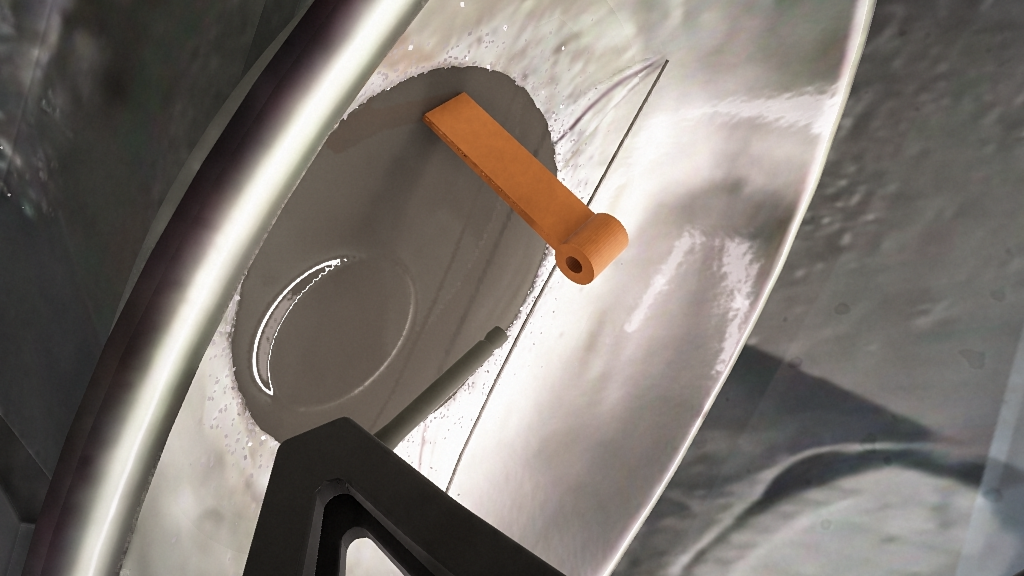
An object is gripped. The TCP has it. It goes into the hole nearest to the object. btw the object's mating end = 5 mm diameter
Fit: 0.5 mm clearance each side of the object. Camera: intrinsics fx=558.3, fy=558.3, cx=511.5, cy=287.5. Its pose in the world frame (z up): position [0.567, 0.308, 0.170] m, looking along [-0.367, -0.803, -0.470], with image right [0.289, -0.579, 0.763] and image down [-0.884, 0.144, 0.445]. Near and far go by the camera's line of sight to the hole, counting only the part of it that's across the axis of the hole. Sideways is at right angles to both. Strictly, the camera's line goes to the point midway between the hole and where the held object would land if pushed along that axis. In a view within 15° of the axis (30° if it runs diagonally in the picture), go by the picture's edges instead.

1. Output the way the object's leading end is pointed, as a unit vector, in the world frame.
[0.49, -0.87, 0.00]
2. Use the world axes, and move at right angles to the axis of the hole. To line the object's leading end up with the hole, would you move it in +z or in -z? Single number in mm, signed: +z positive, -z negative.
-2.5
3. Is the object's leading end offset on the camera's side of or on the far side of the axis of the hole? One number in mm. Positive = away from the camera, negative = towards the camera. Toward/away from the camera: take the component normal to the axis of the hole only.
-4.6
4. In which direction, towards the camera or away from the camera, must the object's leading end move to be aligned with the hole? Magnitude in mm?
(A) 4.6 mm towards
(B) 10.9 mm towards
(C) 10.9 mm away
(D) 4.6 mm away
D
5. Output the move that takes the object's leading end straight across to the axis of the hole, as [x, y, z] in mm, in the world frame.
[-3.4, -2.0, -2.5]
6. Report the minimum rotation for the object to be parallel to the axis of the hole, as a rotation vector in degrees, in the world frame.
[0, 0, 1]
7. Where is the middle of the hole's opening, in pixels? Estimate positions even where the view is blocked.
(573, 264)
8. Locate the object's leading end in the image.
(501, 333)
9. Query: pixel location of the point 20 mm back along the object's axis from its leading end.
(445, 385)
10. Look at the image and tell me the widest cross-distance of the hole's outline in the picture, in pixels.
21 px
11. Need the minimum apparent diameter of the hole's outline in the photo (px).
12 px
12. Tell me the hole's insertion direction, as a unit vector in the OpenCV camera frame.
[0.65, -0.57, 0.51]
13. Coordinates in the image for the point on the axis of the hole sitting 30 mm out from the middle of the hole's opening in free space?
(507, 326)
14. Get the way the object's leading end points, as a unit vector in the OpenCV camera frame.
[0.64, -0.56, 0.52]
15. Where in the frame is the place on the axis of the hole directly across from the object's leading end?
(494, 338)
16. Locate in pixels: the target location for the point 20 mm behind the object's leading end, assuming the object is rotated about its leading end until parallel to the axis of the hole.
(445, 385)
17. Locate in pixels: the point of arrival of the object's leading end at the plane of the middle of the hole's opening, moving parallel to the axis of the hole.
(581, 258)
